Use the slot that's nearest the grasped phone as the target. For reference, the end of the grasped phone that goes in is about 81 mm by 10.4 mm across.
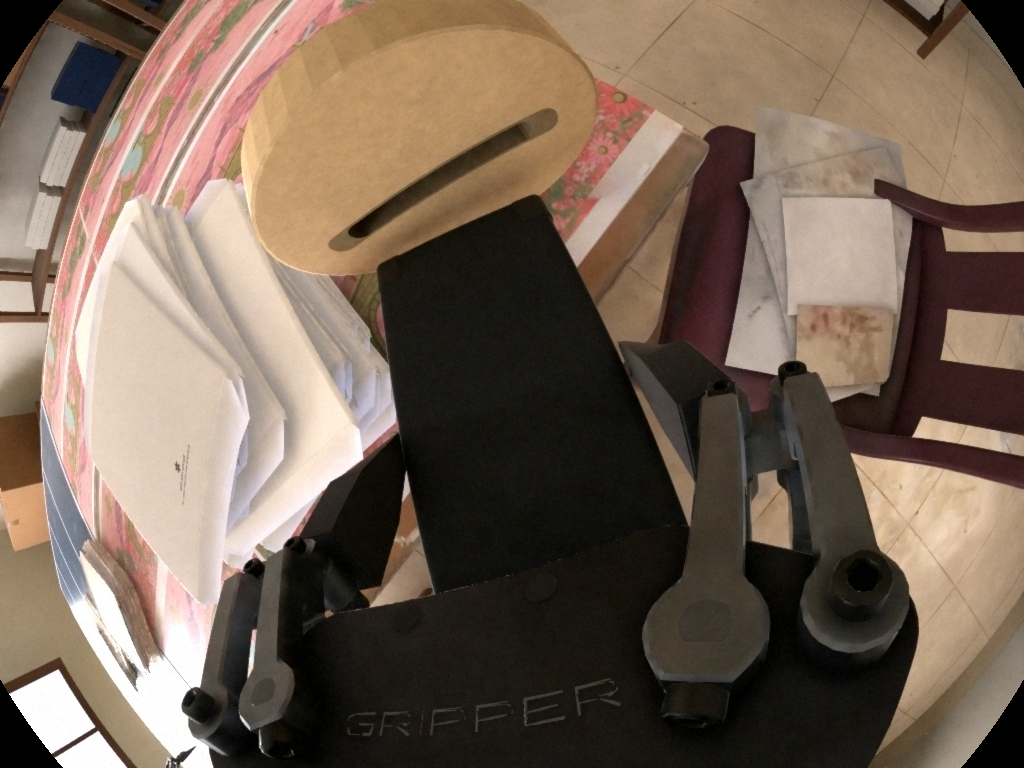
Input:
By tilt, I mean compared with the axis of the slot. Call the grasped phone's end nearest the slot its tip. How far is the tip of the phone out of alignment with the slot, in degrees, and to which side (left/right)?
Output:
6.0 degrees, right

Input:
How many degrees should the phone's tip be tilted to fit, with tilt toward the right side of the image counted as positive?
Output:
-6.0°

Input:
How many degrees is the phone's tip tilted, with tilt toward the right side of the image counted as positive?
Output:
6.0°

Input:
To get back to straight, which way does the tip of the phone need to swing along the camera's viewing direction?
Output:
Toward the camera

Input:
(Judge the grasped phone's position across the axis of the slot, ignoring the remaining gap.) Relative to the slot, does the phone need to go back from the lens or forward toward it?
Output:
Forward toward the lens, 31 mm.

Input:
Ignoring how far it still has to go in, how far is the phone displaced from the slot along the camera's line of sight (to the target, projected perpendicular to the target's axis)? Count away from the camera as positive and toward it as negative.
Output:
+31 mm

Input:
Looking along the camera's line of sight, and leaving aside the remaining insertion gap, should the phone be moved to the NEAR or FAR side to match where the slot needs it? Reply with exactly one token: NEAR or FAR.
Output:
NEAR

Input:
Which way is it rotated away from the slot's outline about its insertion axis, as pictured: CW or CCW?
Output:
CW

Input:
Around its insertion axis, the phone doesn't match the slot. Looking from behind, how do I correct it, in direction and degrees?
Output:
Counter-clockwise by 6.4°

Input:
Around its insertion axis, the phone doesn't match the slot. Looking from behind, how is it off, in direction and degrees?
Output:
Clockwise by 6.4°
